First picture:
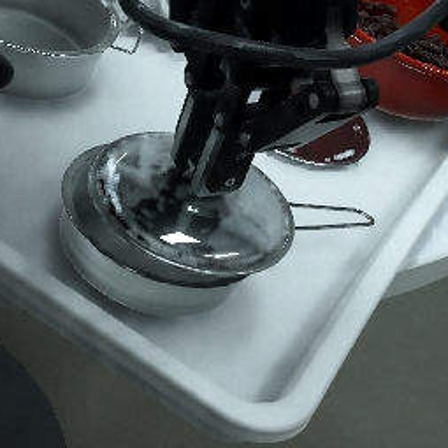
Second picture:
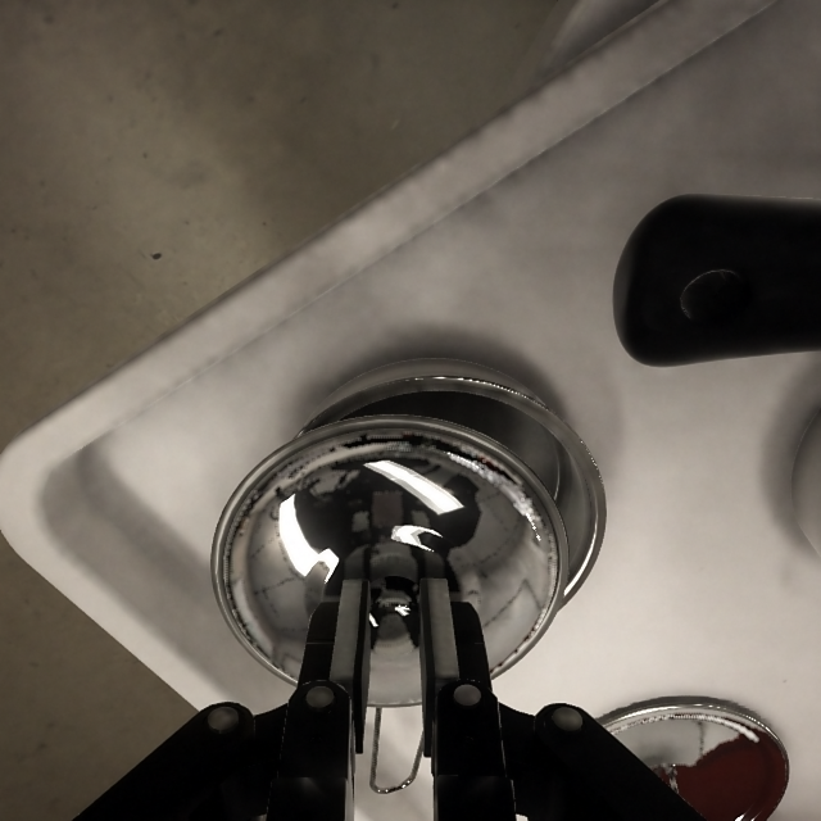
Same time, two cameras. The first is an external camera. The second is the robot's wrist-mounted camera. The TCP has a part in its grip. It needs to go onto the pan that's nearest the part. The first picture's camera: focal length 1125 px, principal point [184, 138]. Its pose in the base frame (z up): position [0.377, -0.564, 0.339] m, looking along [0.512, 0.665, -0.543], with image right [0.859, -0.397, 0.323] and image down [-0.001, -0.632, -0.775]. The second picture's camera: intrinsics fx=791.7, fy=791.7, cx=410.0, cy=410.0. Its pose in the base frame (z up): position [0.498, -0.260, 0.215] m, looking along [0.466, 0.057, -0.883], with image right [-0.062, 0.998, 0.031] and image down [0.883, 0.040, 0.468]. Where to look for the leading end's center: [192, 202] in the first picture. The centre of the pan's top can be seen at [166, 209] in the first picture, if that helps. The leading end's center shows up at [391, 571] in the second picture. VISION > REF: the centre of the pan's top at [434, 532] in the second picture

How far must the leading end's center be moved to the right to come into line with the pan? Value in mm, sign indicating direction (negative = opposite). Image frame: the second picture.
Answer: 12.3

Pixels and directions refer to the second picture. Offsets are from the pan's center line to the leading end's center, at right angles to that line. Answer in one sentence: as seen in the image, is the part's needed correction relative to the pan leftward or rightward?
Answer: Its needed correction is rightward.

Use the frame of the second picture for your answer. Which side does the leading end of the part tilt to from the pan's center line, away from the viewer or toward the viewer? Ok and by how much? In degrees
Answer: Away, 2°

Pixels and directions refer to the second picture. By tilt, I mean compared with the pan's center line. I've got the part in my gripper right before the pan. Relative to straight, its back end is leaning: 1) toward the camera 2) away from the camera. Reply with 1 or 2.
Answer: 1
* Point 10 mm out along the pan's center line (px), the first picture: [173, 193]
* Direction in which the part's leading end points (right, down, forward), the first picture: [-0.29, 0.78, 0.56]
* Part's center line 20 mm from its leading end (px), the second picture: [393, 622]
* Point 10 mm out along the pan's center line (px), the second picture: [436, 554]
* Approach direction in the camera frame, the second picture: [-0.03, -0.47, 0.88]
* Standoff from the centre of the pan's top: 15.6 mm
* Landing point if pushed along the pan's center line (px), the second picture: [391, 536]
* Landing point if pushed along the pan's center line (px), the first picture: [180, 227]

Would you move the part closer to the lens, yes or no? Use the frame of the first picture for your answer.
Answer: No

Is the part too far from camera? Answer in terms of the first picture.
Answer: No

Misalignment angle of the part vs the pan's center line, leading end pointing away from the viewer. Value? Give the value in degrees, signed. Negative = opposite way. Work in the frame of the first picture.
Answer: 1

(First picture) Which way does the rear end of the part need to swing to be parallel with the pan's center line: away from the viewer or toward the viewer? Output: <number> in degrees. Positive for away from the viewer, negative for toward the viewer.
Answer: 1
